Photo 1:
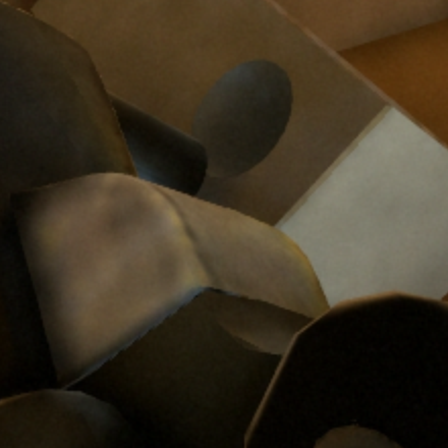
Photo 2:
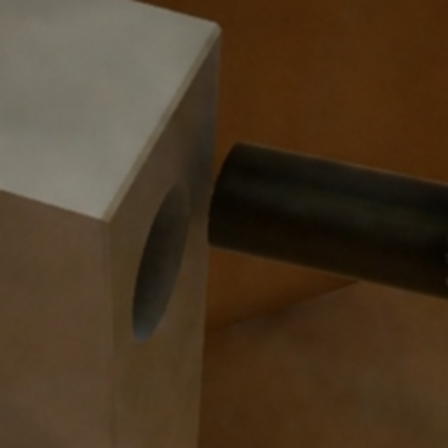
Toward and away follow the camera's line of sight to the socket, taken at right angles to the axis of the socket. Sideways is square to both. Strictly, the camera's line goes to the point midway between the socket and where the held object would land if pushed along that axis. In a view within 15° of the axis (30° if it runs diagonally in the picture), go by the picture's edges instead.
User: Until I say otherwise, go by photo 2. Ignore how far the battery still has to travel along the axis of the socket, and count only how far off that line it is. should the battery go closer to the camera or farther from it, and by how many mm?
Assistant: closer to the camera, 7 mm
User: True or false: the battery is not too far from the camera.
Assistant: False
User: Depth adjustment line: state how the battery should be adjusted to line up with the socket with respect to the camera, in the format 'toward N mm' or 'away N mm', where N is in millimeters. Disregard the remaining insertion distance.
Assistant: toward 7 mm
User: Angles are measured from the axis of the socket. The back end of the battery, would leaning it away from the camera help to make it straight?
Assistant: Yes
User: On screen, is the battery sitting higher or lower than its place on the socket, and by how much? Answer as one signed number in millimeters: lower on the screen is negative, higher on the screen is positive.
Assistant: +8 mm
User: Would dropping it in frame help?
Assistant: Yes
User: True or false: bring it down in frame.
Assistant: True
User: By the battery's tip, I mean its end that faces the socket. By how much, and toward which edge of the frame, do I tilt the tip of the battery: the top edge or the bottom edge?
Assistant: 3° toward the top edge
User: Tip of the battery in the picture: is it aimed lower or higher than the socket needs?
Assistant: lower
